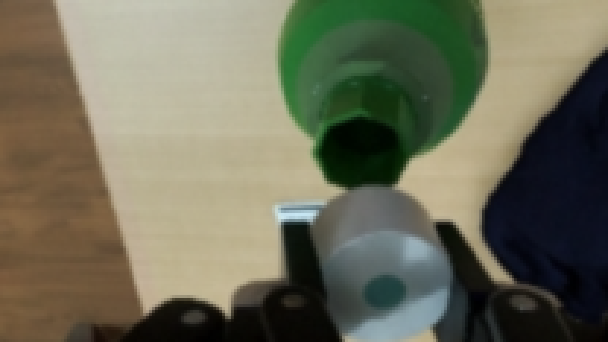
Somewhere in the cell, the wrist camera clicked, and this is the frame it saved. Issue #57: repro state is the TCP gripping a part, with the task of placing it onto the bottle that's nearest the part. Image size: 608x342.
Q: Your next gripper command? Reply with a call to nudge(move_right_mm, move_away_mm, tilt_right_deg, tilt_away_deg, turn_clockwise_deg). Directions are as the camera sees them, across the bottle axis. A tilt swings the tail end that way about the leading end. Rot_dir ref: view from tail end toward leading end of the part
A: nudge(-5.4, -13.5, -13, 6, 0)

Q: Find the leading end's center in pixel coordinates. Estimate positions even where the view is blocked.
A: (369, 238)

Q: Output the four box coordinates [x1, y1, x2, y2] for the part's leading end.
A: [306, 183, 432, 288]

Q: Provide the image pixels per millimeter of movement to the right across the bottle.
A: 4.1

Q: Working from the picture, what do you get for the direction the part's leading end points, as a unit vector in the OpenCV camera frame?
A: [0.02, -0.46, 0.89]

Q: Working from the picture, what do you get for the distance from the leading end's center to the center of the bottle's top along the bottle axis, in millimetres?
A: 15.8 mm

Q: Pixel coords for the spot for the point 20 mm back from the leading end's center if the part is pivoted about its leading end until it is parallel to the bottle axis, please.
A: (361, 294)

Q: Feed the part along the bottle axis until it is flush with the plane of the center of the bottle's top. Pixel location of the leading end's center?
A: (374, 201)

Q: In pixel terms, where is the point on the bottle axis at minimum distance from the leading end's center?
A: (354, 188)

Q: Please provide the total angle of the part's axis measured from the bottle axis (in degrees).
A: 14°

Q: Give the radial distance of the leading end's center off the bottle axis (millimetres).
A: 14.5 mm
